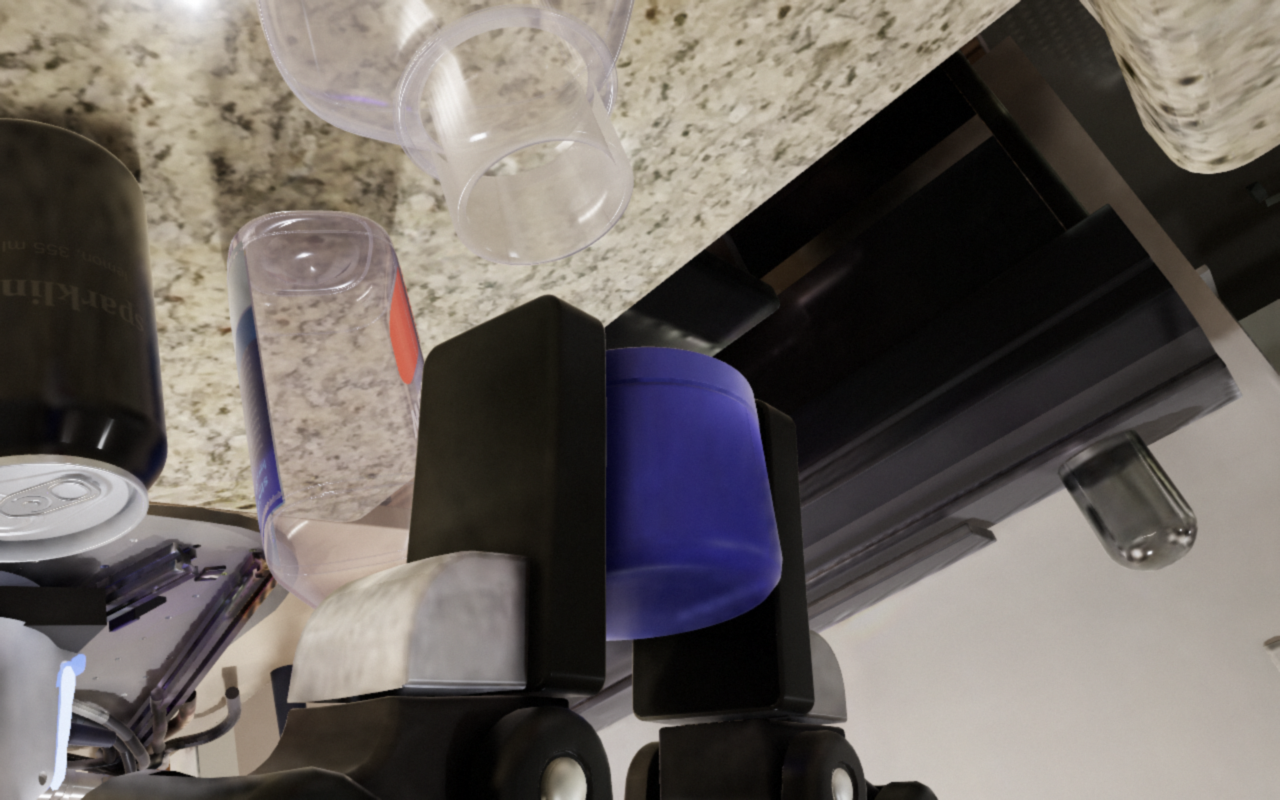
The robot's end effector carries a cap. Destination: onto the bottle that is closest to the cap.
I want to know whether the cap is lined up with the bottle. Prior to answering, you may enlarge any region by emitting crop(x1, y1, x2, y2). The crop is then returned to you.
crop(170, 0, 910, 740)
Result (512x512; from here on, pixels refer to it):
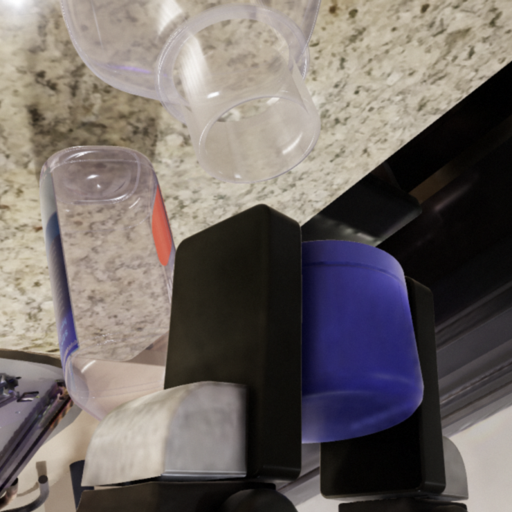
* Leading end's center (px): (315, 288)
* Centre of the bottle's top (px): (259, 140)
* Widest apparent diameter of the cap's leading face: 179 px
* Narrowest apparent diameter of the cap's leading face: 86 px
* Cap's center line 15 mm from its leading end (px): (324, 369)
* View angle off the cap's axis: 61°
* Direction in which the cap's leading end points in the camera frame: [-0.11, -0.86, 0.49]
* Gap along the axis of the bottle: 34 mm
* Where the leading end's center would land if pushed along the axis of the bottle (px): (262, 145)
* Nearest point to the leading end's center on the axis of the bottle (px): (313, 284)
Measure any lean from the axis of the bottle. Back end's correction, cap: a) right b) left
a
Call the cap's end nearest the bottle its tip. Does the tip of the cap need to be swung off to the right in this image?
No.
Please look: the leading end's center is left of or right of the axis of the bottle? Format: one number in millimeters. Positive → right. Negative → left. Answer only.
0
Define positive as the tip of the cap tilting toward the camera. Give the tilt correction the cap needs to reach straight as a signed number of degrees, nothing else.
2
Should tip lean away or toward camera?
toward
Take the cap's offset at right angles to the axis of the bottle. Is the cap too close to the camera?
No.
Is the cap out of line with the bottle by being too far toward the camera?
No
